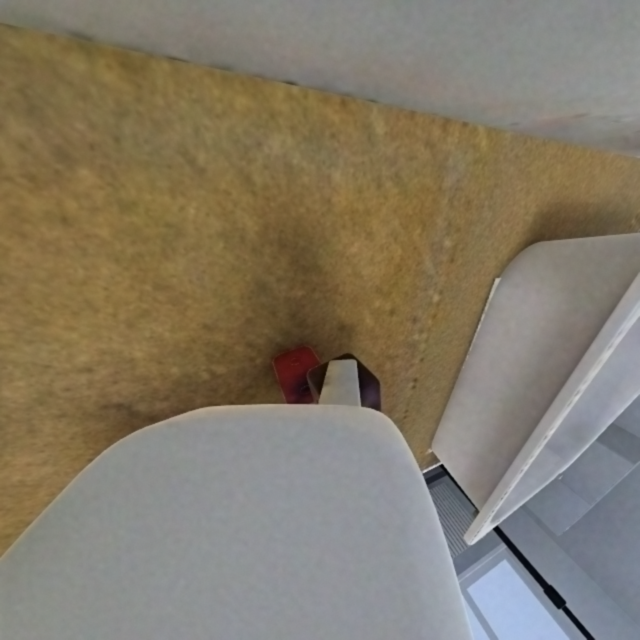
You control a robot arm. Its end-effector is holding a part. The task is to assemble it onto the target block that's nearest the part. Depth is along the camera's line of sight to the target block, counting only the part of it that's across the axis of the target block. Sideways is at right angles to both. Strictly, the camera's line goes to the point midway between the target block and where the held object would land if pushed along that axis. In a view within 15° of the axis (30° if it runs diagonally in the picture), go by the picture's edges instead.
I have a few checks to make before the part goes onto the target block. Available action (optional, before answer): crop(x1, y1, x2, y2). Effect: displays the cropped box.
crop(270, 290, 410, 430)
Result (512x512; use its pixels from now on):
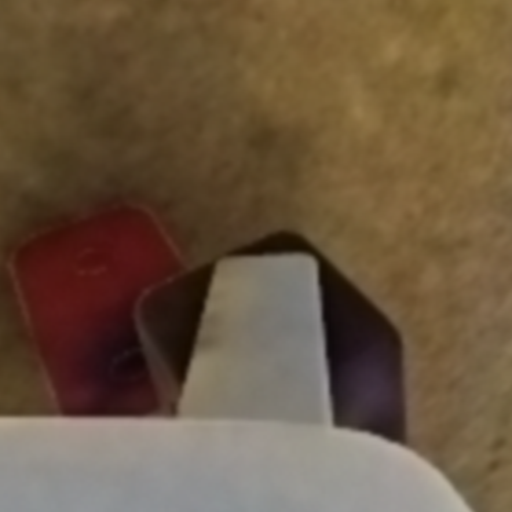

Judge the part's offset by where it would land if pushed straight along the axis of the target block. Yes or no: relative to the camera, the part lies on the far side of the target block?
No

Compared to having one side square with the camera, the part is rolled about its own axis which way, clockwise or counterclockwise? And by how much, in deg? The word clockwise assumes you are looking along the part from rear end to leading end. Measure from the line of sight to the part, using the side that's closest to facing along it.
clockwise, 19°

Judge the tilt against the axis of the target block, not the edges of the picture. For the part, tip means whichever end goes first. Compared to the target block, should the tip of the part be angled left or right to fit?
Right.

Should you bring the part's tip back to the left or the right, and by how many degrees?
The right, 3°

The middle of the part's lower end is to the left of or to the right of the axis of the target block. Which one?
right

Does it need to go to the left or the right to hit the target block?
left

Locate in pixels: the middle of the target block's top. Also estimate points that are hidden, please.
(133, 367)

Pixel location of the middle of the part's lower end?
(224, 320)

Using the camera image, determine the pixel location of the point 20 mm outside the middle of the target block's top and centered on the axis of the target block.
(168, 443)

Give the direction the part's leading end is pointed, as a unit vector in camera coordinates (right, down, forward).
[-0.42, -0.40, 0.82]

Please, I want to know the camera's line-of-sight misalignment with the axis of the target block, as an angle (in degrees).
47°

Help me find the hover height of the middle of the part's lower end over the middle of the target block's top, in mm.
3 mm

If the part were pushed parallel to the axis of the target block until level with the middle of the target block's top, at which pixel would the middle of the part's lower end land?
(217, 309)
